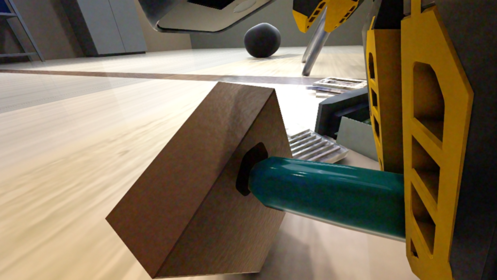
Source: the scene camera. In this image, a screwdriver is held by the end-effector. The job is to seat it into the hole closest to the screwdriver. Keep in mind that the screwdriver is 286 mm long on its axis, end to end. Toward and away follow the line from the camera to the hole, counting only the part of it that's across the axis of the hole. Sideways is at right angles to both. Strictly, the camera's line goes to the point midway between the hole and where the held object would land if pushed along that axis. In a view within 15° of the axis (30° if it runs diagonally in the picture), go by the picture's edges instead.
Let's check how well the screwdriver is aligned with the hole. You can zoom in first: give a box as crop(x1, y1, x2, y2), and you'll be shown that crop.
crop(190, 20, 450, 280)
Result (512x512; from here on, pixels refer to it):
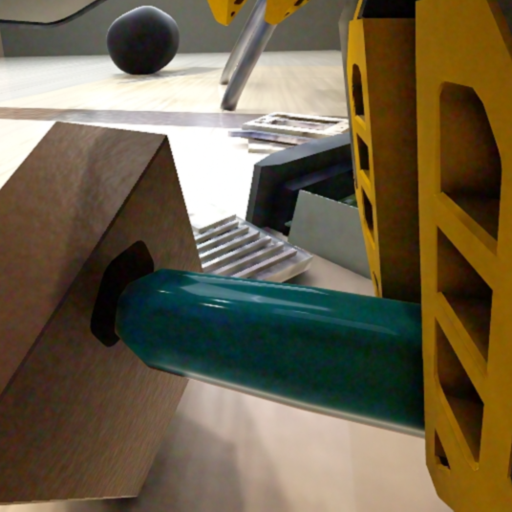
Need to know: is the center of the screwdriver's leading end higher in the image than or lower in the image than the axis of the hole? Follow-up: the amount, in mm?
Lower, 3.7 mm
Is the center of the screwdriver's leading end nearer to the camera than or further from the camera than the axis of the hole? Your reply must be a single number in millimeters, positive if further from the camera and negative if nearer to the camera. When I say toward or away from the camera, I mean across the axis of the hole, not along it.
-1.6
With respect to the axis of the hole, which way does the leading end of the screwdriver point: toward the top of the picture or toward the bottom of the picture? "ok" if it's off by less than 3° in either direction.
Down
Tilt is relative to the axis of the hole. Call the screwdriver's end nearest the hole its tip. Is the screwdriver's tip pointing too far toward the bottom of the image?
Yes
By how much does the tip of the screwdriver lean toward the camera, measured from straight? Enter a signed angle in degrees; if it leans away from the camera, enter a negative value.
5.4°
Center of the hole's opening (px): [125, 294]
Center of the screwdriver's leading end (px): [122, 310]
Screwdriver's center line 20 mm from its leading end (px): [214, 329]
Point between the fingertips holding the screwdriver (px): [441, 416]
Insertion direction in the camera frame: [-0.81, -0.26, 0.52]
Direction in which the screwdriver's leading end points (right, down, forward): [-0.91, -0.10, 0.40]
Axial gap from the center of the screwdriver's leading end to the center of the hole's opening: 1.6 mm
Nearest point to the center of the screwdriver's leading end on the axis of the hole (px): [131, 296]
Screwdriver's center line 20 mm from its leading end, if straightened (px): [208, 349]
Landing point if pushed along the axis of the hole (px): [116, 308]
